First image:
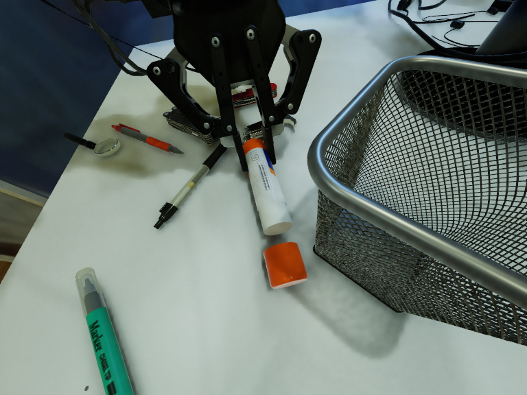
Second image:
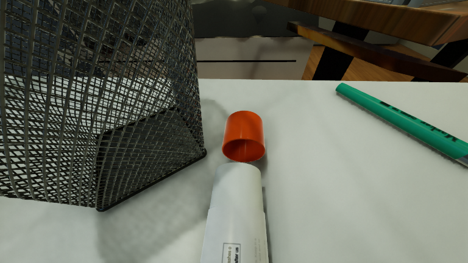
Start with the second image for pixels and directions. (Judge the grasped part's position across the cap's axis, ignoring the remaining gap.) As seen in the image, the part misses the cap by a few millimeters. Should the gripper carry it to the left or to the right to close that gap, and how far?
To the right, 2.6 mm
